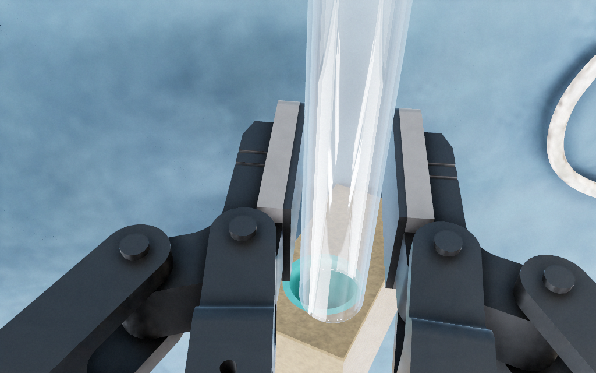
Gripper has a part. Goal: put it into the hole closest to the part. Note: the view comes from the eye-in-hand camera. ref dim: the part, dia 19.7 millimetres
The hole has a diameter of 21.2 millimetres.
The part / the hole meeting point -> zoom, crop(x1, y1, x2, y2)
crop(160, 63, 470, 373)
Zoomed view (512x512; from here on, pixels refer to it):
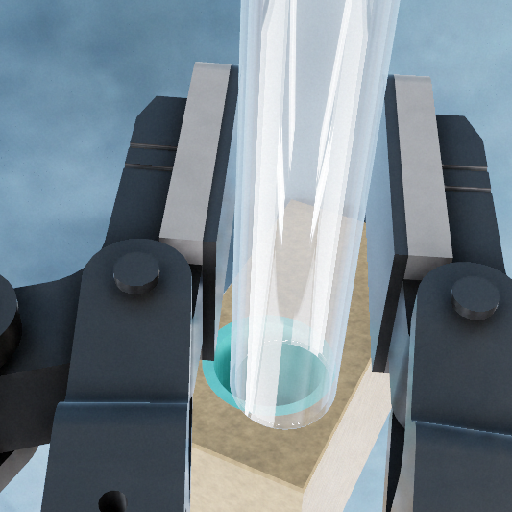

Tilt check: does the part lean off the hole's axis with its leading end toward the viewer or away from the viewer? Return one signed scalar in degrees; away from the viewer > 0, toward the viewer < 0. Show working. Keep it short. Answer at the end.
Leading end at (282,383)
50 mm back along its center line: (300,195)
If it were straight, that would be at (300,167)
The difference has a component of 25.7 px toward the viewer
At about 4.02 px/mm, that's 25.7 / 4.02 = 6.4 mm
Its rear end leans asin(6.4 / 50) = 7° that way, so its leading end points away from the viewer
Answer: 7

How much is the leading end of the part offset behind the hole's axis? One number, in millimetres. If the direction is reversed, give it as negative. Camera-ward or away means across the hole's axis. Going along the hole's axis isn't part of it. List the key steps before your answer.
Leading end at (282,383), hole at (269,362)
Gap along the axis ≈ 1.6 mm
Pushed straight in, it lands at (282,389)
Its miss has a component of 25.7 px toward the viewer
Scale that way ≈ 4.02 px/mm
Offset = 25.7 / 4.02 = 6.4 mm
Answer: -6.4
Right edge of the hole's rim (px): (324,367)
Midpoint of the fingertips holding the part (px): (305,150)
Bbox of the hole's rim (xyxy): [213, 322, 324, 406]
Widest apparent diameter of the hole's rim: 111 px
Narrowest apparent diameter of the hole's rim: 83 px
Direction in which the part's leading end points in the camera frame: [-0.01, 0.69, 0.72]
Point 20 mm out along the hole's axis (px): (274,286)
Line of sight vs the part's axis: 34°
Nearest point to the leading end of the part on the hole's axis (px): (269,356)
